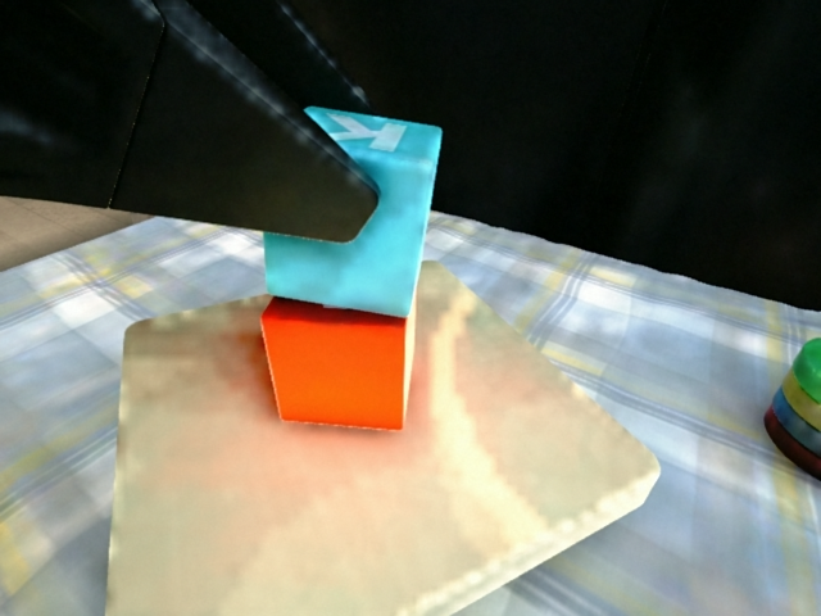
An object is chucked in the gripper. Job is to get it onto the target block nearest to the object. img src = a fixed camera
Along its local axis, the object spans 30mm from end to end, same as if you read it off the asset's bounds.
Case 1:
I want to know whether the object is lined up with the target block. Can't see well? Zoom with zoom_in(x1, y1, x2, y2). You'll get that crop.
zoom_in(200, 100, 510, 410)
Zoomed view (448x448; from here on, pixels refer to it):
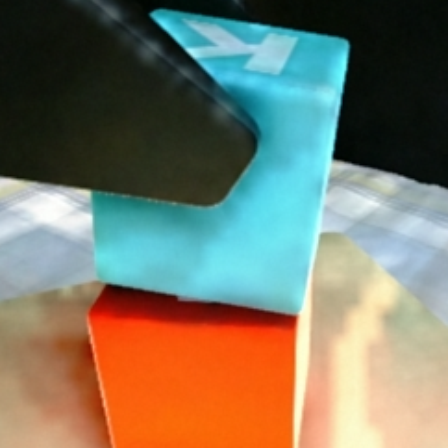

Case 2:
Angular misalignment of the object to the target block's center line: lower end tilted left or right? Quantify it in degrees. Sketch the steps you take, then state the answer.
Lower end at (220, 249)
30 mm back along its center line: (232, 48)
If it were straight, that would be at (209, 46)
The difference has a component of 23.0 px right
At about 7.79 px/mm, that's 23.0 / 7.79 = 3.0 mm
Its rear end leans asin(3.0 / 30) = 6° that way, so its lower end points left
Answer: Left, 6°

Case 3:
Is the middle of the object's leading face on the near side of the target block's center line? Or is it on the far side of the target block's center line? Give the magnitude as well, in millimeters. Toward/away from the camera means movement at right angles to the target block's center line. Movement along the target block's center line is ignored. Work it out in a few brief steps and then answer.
Lower end at (220, 249), target block at (211, 265)
Gap along the axis ≈ 1.5 mm
Pushed straight on, it lands at (221, 257)
Its miss has a component of 8.0 px to the far side
Scale that way ≈ 3.3 px/mm
Offset = 8.0 / 3.3 = 2.4 mm
Answer: Far side, 2.4 mm

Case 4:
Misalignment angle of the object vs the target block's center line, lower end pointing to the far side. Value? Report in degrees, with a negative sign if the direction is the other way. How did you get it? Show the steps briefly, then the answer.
Lower end at (220, 249)
30 mm back along its center line: (232, 48)
If it were straight, that would be at (209, 46)
The difference has a component of 1.5 px to the near side
At about 1.87 px/mm, that's 1.5 / 1.87 = 0.8 mm
Its rear end leans asin(0.8 / 30) = 2° that way, so its lower end points to the far side
Answer: 2

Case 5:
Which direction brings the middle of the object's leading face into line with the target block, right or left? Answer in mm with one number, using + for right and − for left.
-1.6

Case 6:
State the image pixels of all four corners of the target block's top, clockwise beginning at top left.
(145, 216), (313, 226), (298, 330), (82, 315)

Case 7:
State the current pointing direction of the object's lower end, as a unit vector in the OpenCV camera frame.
[-0.13, 0.81, 0.57]

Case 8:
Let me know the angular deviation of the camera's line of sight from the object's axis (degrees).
59°
